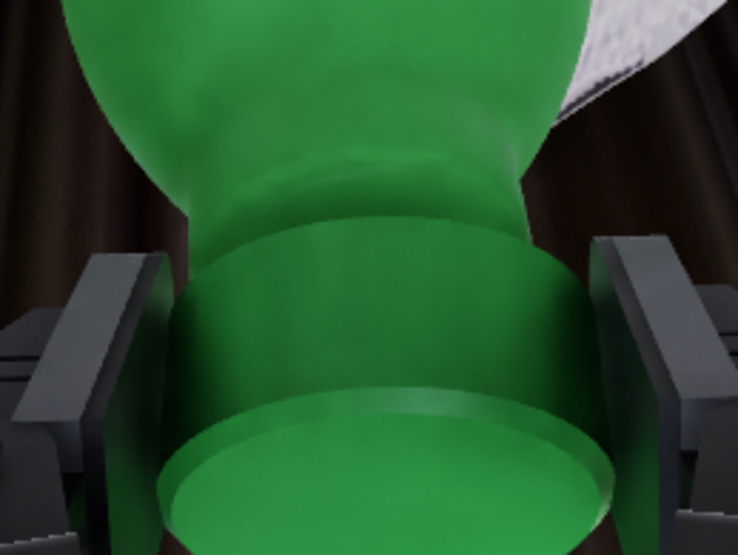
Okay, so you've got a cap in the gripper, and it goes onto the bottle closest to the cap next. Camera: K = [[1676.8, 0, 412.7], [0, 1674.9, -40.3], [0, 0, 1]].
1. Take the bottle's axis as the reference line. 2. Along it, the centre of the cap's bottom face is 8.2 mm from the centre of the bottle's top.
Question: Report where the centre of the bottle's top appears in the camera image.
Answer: [363, 283]

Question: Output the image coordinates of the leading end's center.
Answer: [382, 337]

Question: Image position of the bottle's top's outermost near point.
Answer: [350, 163]

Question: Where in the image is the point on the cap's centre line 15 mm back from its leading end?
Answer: [386, 489]

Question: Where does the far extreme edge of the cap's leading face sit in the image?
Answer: [395, 437]

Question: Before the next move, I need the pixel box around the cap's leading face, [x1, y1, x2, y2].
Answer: [168, 216, 595, 437]

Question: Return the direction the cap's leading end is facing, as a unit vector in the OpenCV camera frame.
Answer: [-0.03, -0.73, 0.68]

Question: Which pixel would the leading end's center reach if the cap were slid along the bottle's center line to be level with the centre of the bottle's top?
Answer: [375, 270]

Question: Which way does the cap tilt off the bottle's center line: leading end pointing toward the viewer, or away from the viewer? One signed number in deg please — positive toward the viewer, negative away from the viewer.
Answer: 9

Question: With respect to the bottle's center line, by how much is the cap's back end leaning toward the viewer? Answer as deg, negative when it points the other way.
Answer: -9

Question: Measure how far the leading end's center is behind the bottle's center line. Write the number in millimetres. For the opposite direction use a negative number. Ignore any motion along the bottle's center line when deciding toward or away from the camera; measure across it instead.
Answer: -2

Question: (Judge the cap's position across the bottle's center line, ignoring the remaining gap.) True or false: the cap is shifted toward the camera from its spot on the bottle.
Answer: True

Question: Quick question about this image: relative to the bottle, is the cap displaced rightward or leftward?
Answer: It's displaced rightward.

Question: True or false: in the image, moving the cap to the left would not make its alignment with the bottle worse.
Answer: True

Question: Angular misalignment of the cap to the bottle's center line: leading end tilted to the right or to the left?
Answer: Right

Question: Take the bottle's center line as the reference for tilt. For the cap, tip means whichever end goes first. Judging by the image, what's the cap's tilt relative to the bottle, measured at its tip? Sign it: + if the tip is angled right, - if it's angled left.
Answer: 5°

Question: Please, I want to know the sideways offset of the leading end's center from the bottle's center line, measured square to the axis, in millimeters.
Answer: 2 mm
